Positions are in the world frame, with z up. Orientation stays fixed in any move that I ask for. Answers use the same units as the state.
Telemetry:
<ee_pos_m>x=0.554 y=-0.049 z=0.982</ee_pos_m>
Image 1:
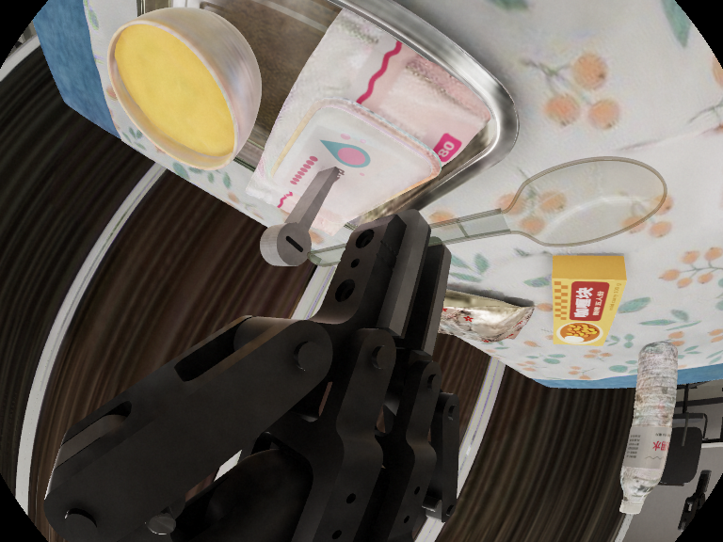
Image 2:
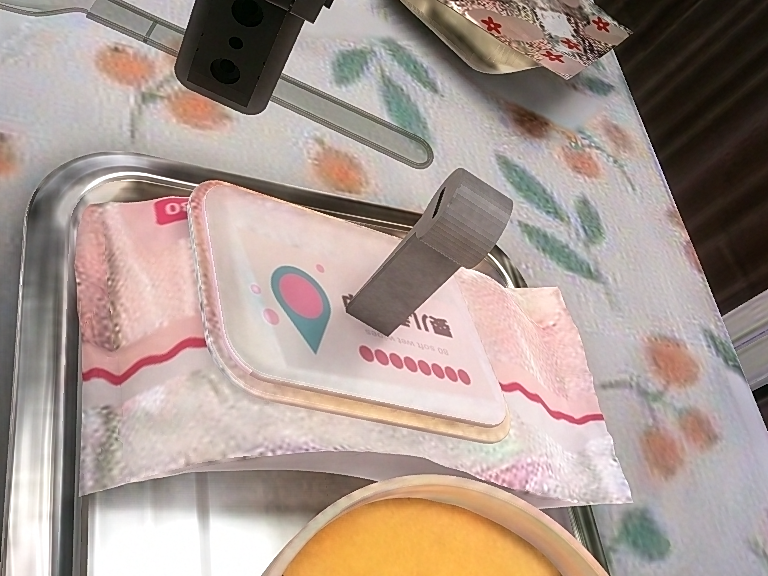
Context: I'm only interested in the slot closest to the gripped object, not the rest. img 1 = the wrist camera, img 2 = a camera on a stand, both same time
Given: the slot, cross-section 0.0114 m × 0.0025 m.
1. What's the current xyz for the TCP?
x=0.554 y=-0.049 z=0.982
